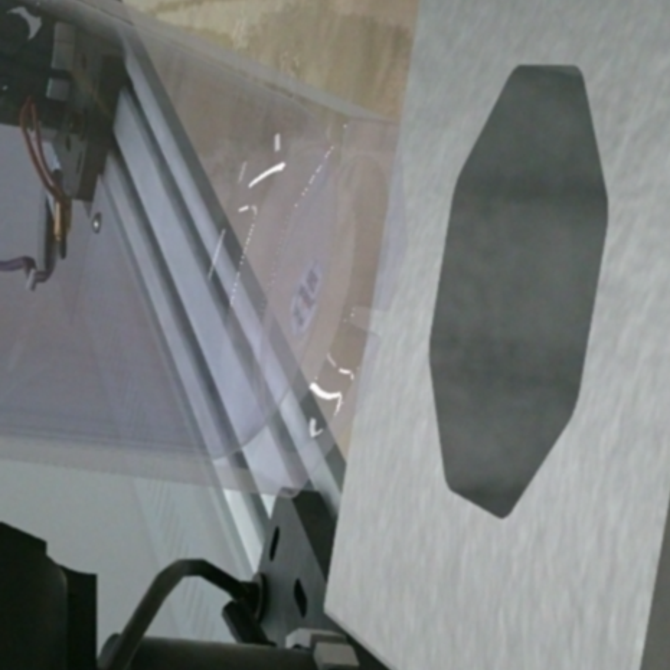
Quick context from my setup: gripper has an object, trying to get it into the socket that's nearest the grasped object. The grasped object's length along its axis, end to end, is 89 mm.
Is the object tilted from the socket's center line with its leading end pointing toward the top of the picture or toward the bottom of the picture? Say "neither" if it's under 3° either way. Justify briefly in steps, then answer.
Leading end at (324, 302)
50 mm back along its center line: (18, 219)
If it were straight, that would be at (7, 258)
The difference has a component of 39.8 px toward the top of the picture
At about 6.67 px/mm, that's 39.8 / 6.67 = 6.0 mm
Its back end leans asin(6.0 / 50) = 7° that way, so its leading end points toward the bottom of the picture
Answer: down
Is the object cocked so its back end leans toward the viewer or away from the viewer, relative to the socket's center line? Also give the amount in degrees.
toward, 3°
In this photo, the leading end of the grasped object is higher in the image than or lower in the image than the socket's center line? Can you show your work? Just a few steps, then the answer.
Leading end at (324, 302), socket at (510, 286)
Gap along the axis ≈ 31.1 mm
Pushed straight in, it lands at (506, 328)
Its miss has a component of 41.7 px toward the bottom of the picture
Scale that way ≈ 6.15 px/mm
Offset = 41.7 / 6.15 = 6.8 mm
Answer: lower
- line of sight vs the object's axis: 71°
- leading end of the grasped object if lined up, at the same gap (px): (328, 260)
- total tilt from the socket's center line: 7°
